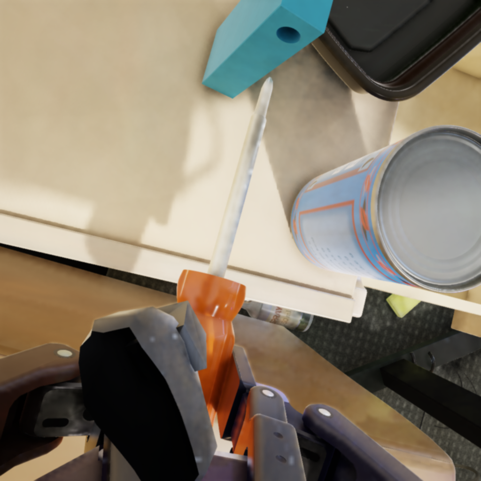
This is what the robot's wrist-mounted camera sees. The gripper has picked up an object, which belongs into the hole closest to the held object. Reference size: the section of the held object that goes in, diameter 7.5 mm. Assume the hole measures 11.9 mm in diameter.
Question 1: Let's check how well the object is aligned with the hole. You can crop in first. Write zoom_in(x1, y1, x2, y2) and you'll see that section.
zoom_in(190, 10, 350, 170)
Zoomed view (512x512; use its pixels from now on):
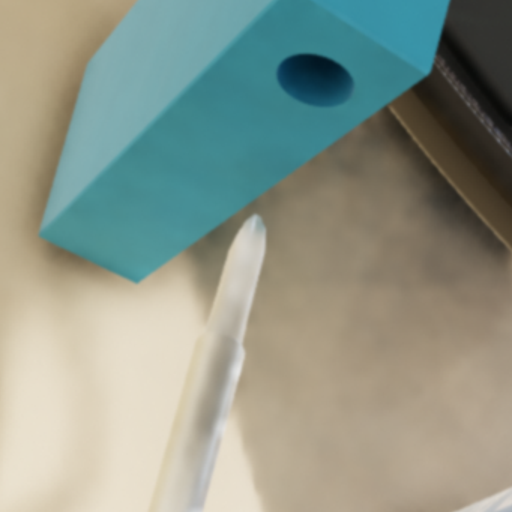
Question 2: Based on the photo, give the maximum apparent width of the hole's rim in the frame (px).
79 px
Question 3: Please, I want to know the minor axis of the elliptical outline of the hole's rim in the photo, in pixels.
50 px
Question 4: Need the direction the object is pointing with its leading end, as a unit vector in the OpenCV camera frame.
[0.25, -0.95, 0.20]
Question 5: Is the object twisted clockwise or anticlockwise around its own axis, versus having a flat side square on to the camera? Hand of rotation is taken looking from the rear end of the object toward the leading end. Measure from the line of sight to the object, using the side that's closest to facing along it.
Clockwise
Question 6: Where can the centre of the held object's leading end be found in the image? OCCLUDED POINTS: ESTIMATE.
(256, 216)
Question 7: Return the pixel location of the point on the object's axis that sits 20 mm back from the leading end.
(224, 333)
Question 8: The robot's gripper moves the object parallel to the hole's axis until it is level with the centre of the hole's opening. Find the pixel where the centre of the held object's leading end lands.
(291, 87)
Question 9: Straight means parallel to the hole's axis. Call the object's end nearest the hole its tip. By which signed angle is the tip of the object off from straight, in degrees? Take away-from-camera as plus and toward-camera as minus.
+8°
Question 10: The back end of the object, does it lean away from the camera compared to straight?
No
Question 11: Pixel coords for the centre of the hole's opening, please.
(315, 81)
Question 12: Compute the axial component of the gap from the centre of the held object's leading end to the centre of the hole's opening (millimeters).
20.7 mm
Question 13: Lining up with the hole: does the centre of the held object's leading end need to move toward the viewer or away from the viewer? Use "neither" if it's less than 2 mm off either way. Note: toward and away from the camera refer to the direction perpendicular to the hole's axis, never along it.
Toward
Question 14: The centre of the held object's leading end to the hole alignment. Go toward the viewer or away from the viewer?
Toward
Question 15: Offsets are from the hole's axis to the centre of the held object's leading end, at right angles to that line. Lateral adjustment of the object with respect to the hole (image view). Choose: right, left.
Right
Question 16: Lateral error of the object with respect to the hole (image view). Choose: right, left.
Left
